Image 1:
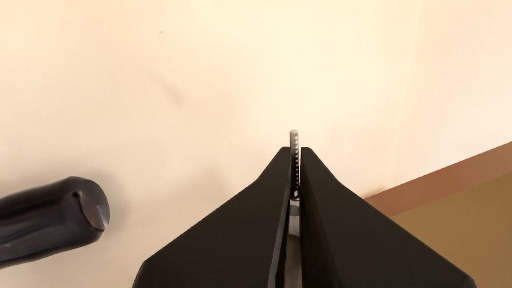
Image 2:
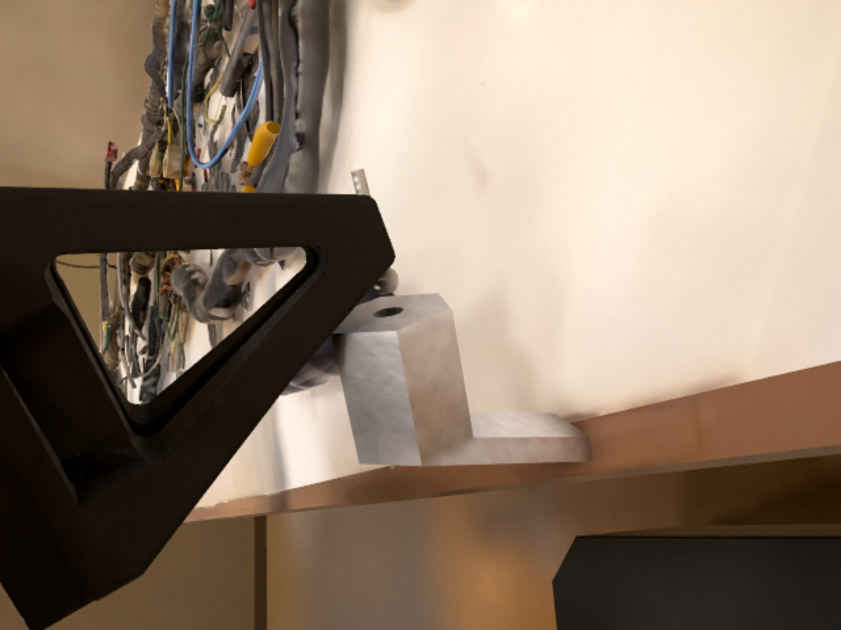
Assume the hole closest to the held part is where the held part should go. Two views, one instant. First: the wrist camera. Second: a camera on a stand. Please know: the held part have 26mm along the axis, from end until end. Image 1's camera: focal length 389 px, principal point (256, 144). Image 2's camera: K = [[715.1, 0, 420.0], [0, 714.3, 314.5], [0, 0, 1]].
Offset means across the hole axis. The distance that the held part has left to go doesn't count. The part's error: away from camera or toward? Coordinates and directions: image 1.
Away from the camera.

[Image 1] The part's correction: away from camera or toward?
Toward the camera.

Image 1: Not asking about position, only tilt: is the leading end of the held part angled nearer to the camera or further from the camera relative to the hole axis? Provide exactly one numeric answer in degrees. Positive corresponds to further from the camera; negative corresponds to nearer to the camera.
+1

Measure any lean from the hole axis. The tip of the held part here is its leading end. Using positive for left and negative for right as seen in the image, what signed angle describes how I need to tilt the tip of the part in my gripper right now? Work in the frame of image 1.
5°

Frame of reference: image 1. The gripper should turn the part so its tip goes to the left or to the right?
So the tip goes to the left.
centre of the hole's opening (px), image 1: (293, 210)
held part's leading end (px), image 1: (295, 199)
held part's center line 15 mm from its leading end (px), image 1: (295, 161)
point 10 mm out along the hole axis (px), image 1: (295, 186)
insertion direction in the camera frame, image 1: [-0.05, 0.89, 0.45]
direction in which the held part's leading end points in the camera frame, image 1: [0.04, 0.89, 0.46]
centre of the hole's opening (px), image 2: (388, 312)
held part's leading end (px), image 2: (388, 292)
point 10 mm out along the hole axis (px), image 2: (379, 266)
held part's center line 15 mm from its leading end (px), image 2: (371, 222)
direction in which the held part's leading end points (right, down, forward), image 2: [0.23, 0.95, 0.20]
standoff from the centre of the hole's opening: 0.0043 m
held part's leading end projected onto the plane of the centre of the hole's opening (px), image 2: (391, 311)
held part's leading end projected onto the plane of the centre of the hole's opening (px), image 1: (293, 209)

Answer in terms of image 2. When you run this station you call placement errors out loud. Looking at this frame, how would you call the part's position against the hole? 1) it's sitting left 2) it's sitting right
2
